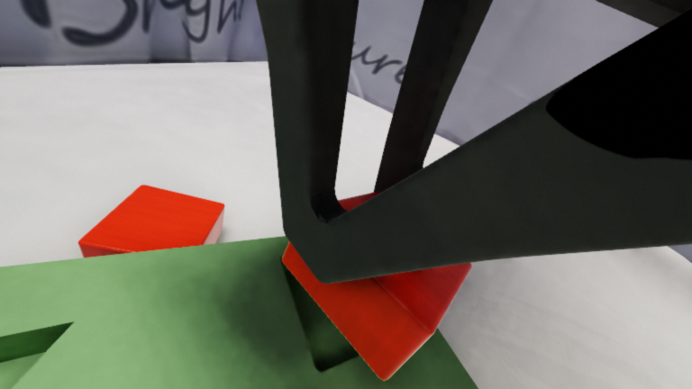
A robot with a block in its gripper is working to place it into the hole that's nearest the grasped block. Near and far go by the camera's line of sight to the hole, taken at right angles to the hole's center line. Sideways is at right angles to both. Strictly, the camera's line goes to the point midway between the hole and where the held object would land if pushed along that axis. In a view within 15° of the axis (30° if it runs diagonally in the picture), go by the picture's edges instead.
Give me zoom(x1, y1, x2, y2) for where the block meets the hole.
zoom(250, 69, 570, 389)
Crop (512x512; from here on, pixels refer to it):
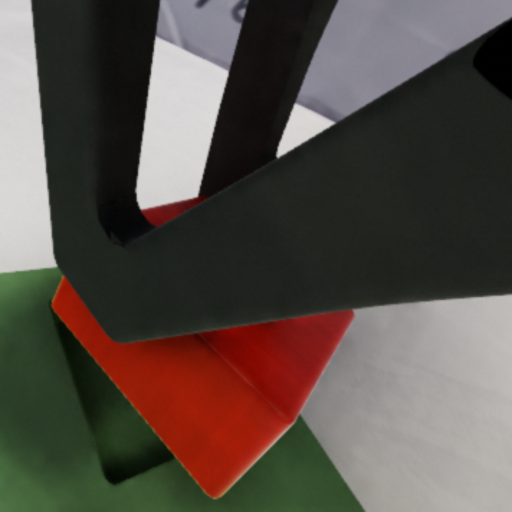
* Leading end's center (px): [185, 342]
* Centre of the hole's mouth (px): [156, 355]
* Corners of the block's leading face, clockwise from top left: [45, 305], [170, 254], [301, 374], [213, 507]
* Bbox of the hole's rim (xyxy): [46, 277, 270, 488]
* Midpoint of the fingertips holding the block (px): [171, 256]
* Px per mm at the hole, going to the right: 5.3
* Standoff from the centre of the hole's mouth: 16 mm
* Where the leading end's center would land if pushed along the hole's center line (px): [152, 393]

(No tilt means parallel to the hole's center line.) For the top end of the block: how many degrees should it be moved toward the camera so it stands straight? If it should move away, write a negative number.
+8°

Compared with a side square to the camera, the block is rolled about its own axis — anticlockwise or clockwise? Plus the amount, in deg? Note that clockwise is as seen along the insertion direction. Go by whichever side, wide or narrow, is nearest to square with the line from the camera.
Clockwise, 12 degrees

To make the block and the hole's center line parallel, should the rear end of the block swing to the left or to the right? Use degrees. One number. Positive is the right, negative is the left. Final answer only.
-1

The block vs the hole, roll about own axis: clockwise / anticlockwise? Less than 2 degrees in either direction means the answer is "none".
Anticlockwise

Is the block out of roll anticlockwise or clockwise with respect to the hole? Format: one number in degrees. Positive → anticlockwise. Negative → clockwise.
20

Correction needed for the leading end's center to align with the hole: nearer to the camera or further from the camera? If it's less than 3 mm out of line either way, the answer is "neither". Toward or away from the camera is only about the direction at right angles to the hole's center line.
Further
